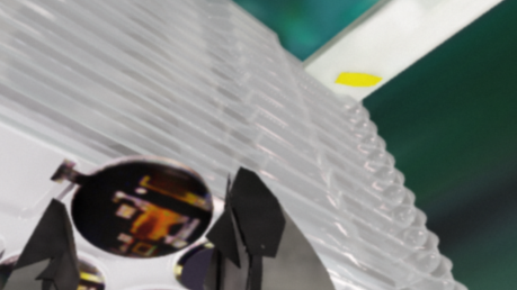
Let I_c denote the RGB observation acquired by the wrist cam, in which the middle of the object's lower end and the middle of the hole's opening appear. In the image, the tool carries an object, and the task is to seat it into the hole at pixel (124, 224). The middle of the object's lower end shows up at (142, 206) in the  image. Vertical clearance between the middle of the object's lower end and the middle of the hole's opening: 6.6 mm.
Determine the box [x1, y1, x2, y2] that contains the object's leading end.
[71, 153, 212, 251]
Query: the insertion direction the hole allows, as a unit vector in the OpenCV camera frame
[-0.05, -0.63, 0.78]
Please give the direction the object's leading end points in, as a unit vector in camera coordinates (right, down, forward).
[-0.04, -0.55, 0.84]
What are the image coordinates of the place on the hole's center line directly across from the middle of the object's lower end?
(123, 240)
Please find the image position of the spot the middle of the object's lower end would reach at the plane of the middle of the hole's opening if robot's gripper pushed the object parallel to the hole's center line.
(142, 190)
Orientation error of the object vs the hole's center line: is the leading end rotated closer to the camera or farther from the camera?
Farther
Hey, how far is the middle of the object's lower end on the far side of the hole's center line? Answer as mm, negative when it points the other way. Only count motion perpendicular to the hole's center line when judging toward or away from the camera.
-19
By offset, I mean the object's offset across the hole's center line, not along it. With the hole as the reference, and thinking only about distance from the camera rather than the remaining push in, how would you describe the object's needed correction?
Further from the camera
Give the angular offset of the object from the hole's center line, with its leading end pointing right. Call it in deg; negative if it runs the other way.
1
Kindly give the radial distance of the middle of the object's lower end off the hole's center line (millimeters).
20 mm
